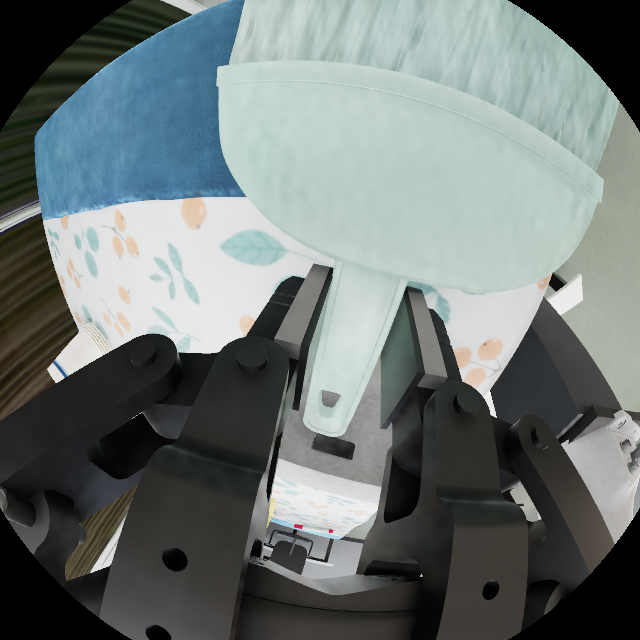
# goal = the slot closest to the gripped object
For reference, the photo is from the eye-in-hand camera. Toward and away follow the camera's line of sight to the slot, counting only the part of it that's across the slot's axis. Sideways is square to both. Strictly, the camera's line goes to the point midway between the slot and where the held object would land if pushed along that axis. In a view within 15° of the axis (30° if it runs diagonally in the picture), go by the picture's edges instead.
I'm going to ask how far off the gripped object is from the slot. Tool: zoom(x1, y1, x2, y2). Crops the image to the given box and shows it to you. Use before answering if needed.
zoom(230, 260, 440, 470)
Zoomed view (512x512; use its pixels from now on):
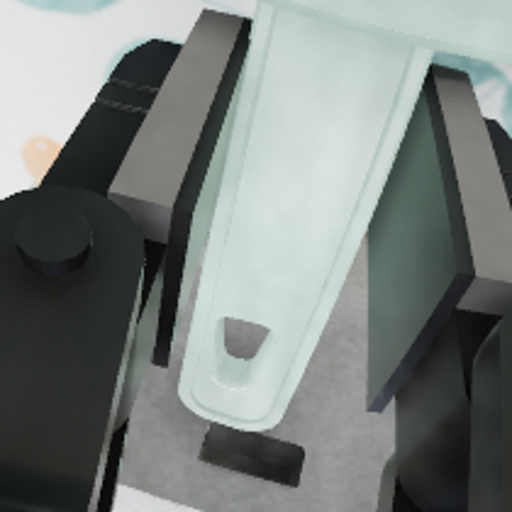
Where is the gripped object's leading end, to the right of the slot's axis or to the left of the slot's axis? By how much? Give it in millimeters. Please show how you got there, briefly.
Leading end at [226, 408], slot at [253, 453]
Gap along the axis ≈ 15.1 mm
Pushed straight in, it lands at [213, 443]
Its miss has a component of 40.5 px to the left
Scale that way ≈ 4.92 px/mm
Offset = 40.5 / 4.92 = 8.2 mm
So: Left, 8.2 mm
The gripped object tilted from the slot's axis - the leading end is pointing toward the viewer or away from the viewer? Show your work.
Leading end at [226, 408]
50 mm back along its center line: [304, 198]
If it were straight, that would be at [297, 212]
The difference has a component of 16.7 px away from the viewer
At about 4.94 px/mm, that's 16.7 / 4.94 = 3.4 mm
Its tail end leans asin(3.4 / 50) = 4° that way, so its leading end points toward the viewer
So: Toward
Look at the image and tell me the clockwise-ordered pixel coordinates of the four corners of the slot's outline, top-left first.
[210, 419], [306, 447], [297, 488], [197, 459]
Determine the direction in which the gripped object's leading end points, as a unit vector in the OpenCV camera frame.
[-0.20, 0.82, 0.53]
